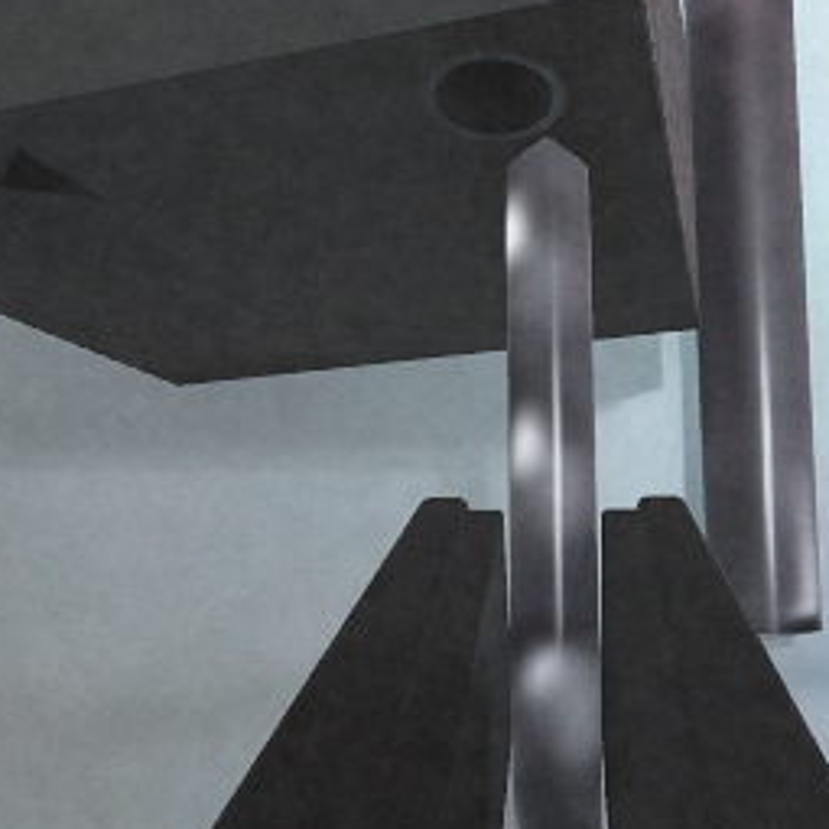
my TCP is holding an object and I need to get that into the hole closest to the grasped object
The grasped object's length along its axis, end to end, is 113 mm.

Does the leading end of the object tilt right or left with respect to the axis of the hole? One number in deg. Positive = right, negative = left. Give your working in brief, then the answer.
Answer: Leading end at (546, 140)
50 mm back along its center line: (555, 658)
If it were straight, that would be at (566, 658)
The difference has a component of 11.0 px left
At about 10.67 px/mm, that's 11.0 / 10.67 = 1.0 mm
Its back end leans asin(1.0 / 50) = 1° that way, so its leading end points right
Answer: +1
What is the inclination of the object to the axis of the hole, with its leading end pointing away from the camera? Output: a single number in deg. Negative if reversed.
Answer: 0
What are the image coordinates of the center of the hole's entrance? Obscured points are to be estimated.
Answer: (494, 99)
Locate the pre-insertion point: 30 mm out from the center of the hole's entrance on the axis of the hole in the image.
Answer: (504, 408)
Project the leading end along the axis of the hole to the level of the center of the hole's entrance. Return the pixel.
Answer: (545, 102)
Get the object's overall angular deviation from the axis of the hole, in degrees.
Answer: 1°
